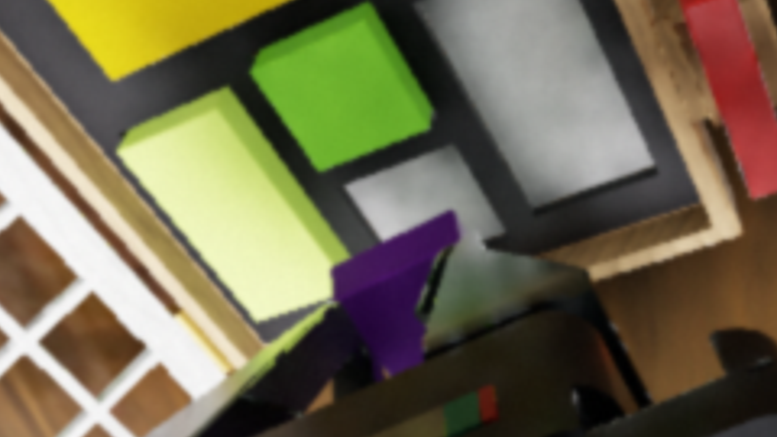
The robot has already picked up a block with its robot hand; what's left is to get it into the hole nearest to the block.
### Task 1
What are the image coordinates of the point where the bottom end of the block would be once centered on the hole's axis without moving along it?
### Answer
[412, 306]
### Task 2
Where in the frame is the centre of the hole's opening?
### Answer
[424, 214]
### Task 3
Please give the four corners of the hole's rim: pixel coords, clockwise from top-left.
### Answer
[335, 188], [453, 143], [511, 240], [398, 278]
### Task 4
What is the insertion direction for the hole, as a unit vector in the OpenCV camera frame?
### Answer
[0.08, -0.62, 0.78]
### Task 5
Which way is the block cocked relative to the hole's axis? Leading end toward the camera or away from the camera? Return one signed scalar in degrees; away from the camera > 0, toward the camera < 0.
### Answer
3
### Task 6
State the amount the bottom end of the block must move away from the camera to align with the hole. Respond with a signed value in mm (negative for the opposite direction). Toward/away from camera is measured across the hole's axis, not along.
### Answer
6.9
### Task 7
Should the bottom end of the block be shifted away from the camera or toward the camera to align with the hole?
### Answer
Away
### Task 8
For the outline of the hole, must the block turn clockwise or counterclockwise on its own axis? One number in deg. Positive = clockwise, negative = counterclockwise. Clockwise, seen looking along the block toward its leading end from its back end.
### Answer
0
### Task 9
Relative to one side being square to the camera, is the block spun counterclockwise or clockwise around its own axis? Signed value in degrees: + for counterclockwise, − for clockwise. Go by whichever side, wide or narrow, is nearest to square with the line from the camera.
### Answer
21
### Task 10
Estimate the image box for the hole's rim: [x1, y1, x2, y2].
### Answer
[335, 143, 511, 278]
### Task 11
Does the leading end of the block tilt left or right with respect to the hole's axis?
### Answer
Left
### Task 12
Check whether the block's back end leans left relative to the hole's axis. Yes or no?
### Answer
No
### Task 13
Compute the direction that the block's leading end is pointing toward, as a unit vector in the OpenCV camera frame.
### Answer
[-0.11, -0.59, 0.80]
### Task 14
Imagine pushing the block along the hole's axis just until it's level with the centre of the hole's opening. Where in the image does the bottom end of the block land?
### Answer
[434, 191]
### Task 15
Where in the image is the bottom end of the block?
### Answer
[422, 282]
